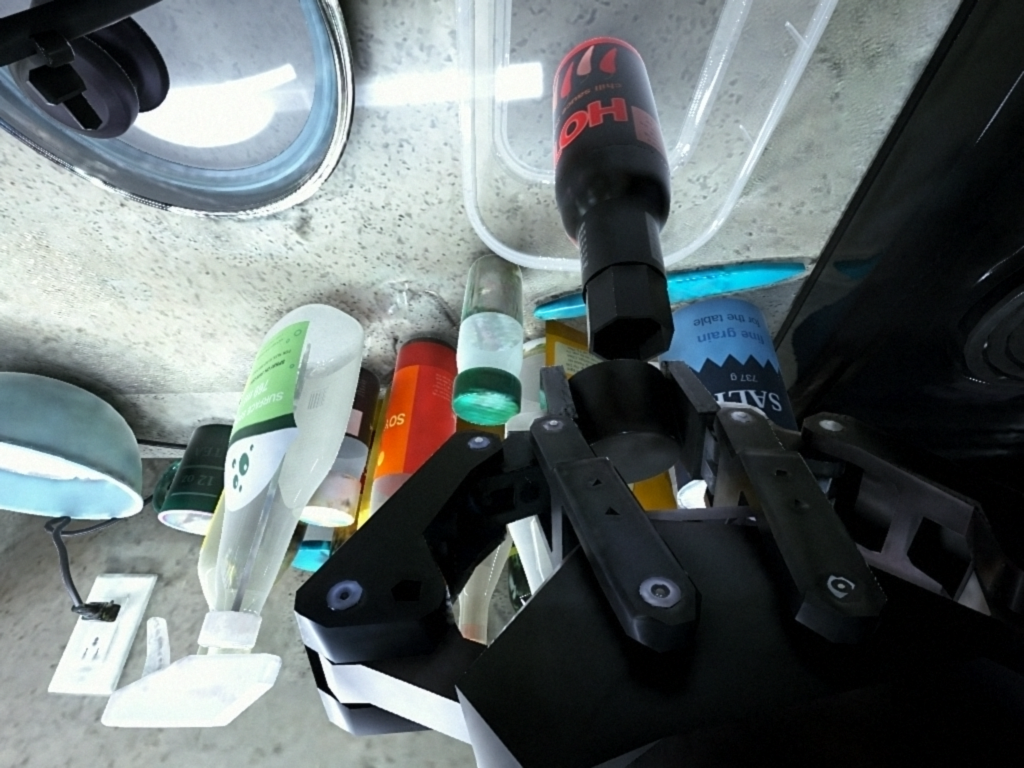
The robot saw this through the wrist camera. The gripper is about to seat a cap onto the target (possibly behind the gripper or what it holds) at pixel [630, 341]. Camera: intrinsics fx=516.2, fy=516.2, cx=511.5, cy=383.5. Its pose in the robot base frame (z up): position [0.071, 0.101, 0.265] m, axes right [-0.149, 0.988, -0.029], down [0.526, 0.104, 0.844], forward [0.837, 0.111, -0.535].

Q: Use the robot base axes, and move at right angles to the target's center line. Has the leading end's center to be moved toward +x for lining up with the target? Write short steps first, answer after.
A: Move to the right ≈ 7.7 mm, along [-0.37, 0.93, 0.00]
Move further from the camera ≈ -2.6 mm, along [0.93, 0.37, 0.00]
x: 7.7 × -0.37 + -2.6 × 0.93 = -5.3 mm
Answer: No
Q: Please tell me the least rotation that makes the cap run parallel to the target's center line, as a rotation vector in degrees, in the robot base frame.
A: [3, 6, 0]
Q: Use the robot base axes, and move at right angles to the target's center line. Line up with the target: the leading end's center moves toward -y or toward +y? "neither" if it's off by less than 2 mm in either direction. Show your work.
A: Move to the right ≈ 7.7 mm, along [-0.37, 0.93, 0.00]
Move further from the camera ≈ -2.6 mm, along [0.93, 0.37, 0.00]
y: 7.7 × 0.93 + -2.6 × 0.37 = 6.2 mm
Answer: +y
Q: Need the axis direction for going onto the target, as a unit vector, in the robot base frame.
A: [0.00, 0.00, -1.00]
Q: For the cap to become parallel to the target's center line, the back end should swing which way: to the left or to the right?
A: Left
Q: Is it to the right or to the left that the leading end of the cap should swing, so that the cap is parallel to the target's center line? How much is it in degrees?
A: Right, 5°
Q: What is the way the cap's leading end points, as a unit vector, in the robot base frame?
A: [0.10, -0.06, -0.99]
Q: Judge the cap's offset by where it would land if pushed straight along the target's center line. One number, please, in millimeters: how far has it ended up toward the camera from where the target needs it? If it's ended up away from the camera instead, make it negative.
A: -2.6 mm
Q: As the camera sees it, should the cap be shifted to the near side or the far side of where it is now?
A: the near side
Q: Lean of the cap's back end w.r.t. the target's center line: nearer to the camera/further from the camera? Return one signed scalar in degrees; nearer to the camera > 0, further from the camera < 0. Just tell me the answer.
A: 4
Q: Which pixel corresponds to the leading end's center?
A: (611, 392)
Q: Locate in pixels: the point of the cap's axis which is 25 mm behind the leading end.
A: (625, 460)
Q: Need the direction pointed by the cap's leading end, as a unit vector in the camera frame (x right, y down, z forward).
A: [-0.04, -0.79, 0.61]
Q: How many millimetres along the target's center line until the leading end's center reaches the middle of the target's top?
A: 17.4 mm
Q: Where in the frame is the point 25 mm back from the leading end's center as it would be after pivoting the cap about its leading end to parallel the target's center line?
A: (617, 463)
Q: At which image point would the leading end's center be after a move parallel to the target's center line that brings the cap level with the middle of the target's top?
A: (607, 348)
